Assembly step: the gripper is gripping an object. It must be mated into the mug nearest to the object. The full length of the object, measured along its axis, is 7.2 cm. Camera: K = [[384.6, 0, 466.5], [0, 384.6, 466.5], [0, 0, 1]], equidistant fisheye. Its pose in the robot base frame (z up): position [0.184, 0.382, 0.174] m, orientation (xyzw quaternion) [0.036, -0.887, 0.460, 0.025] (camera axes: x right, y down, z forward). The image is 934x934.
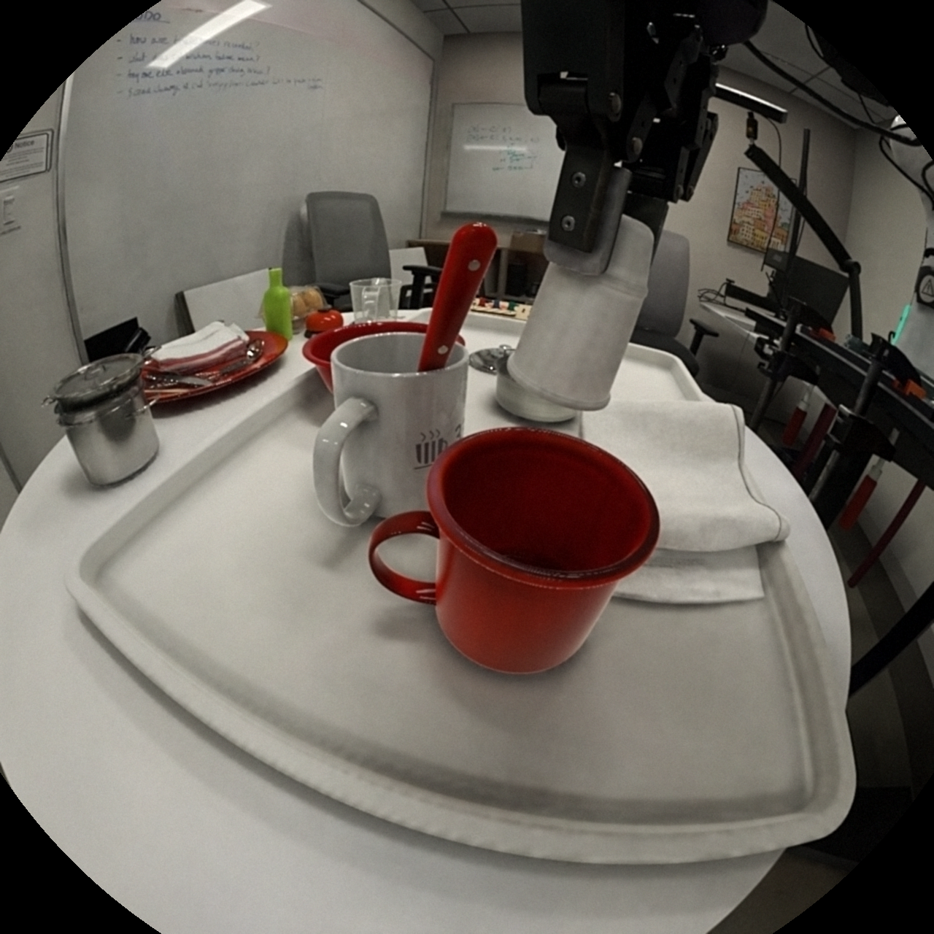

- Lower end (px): [558, 380]
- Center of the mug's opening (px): [549, 485]
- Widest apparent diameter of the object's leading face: 109 px
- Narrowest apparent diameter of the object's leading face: 42 px
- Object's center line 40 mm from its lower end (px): [592, 292]
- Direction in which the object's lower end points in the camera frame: [-0.22, 0.74, 0.63]
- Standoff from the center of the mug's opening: 29.2 mm
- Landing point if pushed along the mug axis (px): [546, 440]
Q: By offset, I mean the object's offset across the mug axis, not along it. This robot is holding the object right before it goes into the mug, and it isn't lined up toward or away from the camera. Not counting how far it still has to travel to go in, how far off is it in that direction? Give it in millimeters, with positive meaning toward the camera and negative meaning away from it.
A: -33.6 mm
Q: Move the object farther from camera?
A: No
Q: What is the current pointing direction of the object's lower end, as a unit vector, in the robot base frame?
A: [0.15, -0.08, -0.99]
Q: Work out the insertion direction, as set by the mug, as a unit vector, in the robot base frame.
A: [0.00, 0.00, -1.00]
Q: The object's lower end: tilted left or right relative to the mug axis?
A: Left
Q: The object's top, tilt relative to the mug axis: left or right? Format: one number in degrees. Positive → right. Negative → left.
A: 10
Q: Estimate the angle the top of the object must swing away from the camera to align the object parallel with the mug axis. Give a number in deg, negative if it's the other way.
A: 2
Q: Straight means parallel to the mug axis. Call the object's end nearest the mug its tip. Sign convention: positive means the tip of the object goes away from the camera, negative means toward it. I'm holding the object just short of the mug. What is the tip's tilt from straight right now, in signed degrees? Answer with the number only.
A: 2
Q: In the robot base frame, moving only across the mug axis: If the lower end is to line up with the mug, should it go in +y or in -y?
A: +y
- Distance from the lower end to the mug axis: 34.0 mm
